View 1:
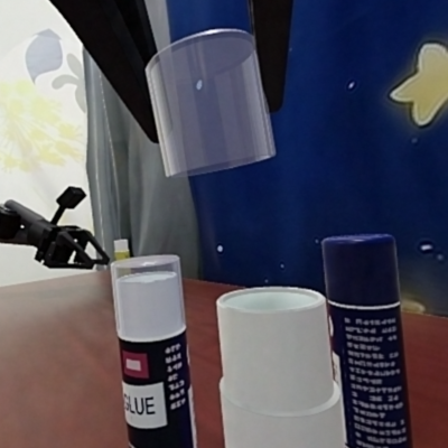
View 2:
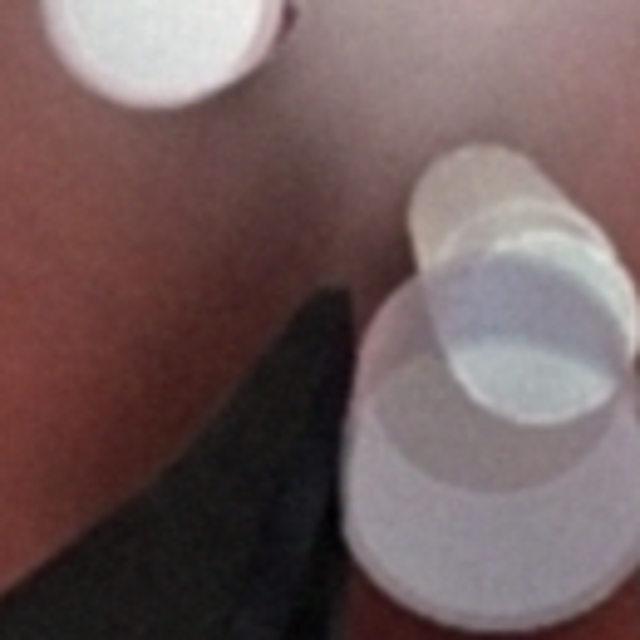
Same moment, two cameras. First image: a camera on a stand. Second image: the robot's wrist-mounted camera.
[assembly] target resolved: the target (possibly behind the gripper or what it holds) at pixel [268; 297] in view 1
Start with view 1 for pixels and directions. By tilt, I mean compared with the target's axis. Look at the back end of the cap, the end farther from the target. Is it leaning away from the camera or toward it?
Toward it
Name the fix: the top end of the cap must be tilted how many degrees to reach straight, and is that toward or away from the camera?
5 degrees away from the camera
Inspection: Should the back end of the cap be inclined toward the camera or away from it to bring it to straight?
The back end should be inclined 5° away from the camera.
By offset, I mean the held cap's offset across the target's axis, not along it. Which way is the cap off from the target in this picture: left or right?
left
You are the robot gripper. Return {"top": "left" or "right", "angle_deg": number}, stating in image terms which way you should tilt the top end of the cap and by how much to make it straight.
{"top": "right", "angle_deg": 5}
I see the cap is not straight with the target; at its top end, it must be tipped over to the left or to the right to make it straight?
It must be tipped to the right.
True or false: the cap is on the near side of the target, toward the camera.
False
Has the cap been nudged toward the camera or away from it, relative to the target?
Away from it
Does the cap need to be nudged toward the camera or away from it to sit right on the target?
Toward it
